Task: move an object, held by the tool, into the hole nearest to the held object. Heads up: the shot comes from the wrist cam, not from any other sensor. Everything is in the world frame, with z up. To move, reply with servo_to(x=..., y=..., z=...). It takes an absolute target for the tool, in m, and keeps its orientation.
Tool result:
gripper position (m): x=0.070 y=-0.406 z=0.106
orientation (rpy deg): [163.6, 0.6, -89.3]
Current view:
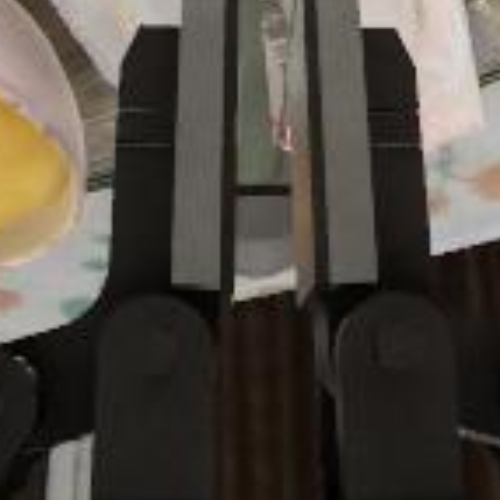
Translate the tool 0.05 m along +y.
servo_to(x=0.070, y=-0.356, z=0.106)
